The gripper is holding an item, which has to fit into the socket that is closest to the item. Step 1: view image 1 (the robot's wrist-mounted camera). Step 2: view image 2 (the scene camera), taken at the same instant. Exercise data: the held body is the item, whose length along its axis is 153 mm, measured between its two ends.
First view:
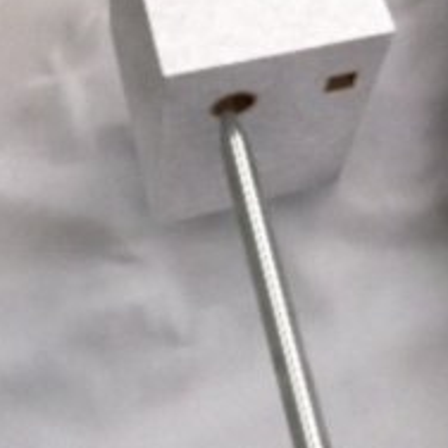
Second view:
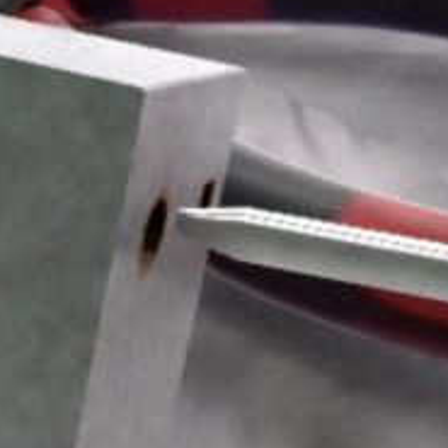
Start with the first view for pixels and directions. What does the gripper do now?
Swing the item's tail end 5° away from the camera, pivoting on its leading end. Move the item 0.0016 m right and 0.0026 m away from the camera. Then slide it straight in.
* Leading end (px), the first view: (226, 114)
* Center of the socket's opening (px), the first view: (233, 104)
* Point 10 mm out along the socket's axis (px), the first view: (248, 156)
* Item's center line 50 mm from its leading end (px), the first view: (305, 419)
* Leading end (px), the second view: (179, 221)
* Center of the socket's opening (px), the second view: (154, 232)
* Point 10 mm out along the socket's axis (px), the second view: (254, 259)
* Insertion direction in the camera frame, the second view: [-0.92, -0.25, 0.30]
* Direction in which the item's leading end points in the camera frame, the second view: [-0.92, -0.19, 0.35]
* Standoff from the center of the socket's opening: 0.0027 m
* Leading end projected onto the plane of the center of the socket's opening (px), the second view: (152, 214)
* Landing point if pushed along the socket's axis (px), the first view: (223, 101)
